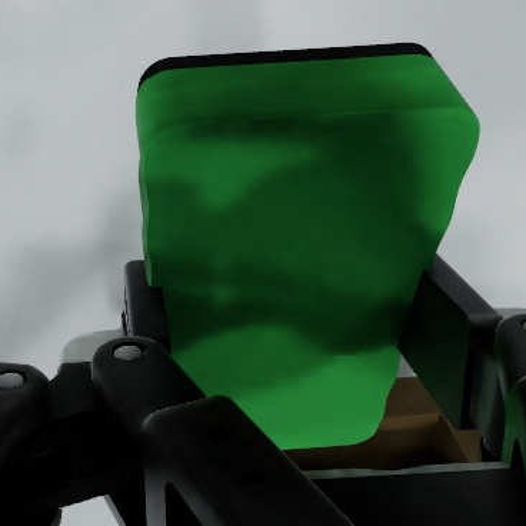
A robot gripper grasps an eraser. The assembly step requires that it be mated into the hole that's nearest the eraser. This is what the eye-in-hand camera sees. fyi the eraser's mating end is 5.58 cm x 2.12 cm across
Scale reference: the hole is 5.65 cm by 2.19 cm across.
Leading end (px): (256, 416)

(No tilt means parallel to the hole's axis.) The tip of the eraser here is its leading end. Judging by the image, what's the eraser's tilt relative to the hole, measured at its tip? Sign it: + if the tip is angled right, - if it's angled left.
-3°

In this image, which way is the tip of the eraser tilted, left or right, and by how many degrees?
Left, 3 degrees
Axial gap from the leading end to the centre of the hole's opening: 13.3 mm

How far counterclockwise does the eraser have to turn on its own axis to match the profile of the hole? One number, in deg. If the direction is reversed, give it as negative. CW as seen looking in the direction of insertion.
2
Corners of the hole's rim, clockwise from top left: (240, 431), (442, 412), (477, 479), (257, 500)
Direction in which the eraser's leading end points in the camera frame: [0.05, 0.72, 0.70]

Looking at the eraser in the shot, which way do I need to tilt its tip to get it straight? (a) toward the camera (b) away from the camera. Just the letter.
a
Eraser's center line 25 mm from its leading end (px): (264, 358)

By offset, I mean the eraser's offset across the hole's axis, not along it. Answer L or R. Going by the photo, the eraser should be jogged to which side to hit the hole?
R

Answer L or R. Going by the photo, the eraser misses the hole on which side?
L

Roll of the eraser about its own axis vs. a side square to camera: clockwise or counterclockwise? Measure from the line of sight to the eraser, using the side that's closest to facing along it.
Counterclockwise
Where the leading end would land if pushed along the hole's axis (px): (254, 449)
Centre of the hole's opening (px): (354, 454)
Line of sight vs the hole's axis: 39°
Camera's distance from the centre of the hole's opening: 22.4 cm
